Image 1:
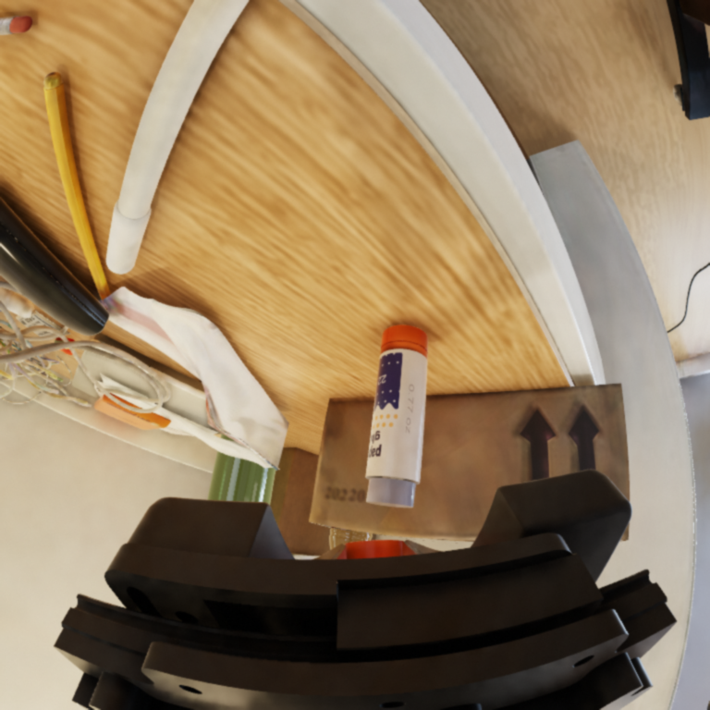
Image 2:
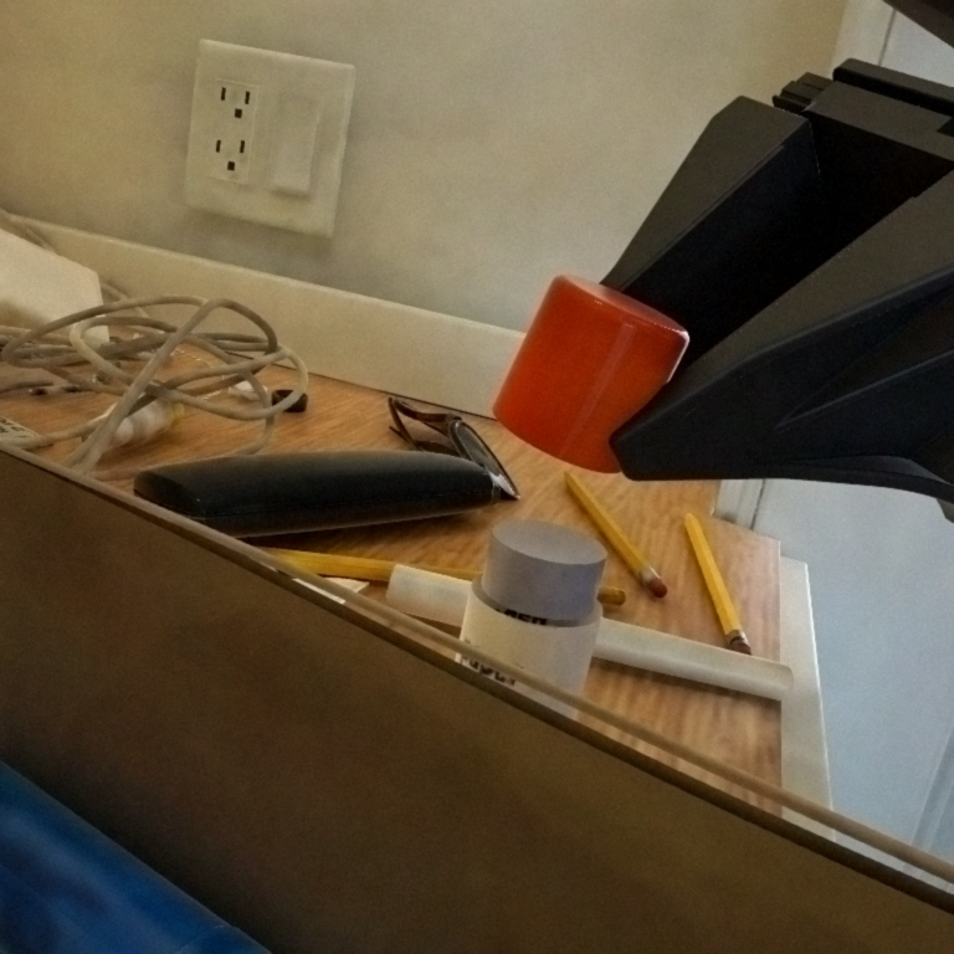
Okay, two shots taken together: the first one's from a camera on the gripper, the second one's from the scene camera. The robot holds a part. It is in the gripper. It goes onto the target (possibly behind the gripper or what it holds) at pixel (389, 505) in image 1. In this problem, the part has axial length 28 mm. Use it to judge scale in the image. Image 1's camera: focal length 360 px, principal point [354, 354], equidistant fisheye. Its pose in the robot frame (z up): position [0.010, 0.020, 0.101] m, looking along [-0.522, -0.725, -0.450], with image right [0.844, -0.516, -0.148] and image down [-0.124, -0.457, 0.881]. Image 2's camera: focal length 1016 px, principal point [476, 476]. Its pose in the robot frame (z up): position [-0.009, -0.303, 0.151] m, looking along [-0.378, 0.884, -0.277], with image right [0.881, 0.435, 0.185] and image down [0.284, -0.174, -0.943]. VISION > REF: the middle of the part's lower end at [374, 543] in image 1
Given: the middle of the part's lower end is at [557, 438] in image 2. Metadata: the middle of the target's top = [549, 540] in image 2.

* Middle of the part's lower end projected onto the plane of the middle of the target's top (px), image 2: [537, 531]
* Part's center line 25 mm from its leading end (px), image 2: [616, 314]
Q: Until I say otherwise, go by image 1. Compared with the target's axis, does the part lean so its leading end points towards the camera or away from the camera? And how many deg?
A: Away, 8°
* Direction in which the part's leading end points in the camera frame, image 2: [-0.39, 0.86, 0.31]
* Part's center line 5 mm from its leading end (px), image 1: [374, 553]
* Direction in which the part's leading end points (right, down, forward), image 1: [-0.02, -0.81, 0.58]
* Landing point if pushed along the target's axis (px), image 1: [380, 503]
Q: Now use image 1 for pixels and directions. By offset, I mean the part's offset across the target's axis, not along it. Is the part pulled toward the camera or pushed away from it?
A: pulled
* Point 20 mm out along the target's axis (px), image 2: [572, 438]
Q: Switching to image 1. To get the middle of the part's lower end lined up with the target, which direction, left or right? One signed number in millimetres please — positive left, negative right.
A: -4.4
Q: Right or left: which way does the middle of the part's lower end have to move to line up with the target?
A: Right
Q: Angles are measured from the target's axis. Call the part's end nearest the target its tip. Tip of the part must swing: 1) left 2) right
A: 2
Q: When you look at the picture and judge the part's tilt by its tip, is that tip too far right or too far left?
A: The tip is too far left.
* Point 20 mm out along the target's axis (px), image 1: [383, 547]
